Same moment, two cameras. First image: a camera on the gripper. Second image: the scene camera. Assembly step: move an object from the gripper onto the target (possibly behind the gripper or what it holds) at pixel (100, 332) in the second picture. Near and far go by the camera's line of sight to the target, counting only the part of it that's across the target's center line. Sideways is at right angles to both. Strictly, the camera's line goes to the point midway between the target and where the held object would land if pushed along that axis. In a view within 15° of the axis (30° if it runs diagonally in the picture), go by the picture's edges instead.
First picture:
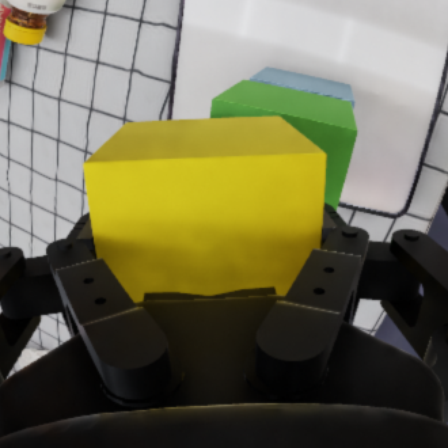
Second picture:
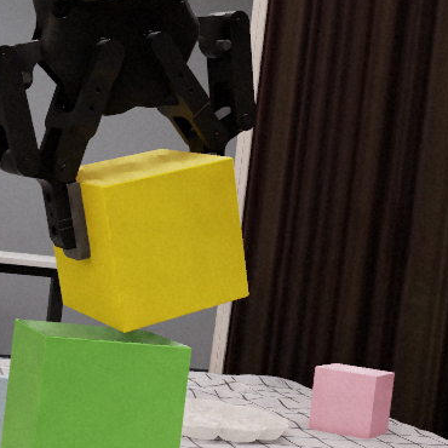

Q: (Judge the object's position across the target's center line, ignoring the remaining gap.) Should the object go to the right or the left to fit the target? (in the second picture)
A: It should go to the left.
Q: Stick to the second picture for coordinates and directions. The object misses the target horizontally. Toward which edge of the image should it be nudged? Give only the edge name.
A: left
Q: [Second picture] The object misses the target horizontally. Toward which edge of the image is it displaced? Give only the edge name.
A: right
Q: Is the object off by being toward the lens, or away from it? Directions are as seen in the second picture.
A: Away from the lens, 13.8 mm.
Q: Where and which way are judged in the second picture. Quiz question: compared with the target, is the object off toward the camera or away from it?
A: Away from it
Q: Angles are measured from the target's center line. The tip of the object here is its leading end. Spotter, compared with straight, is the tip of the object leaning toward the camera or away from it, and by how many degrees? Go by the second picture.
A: Away from the camera, 13°
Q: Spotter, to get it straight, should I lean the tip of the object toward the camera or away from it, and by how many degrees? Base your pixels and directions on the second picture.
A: Toward the camera, 13°
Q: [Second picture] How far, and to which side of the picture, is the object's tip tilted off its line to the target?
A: 14° to the right
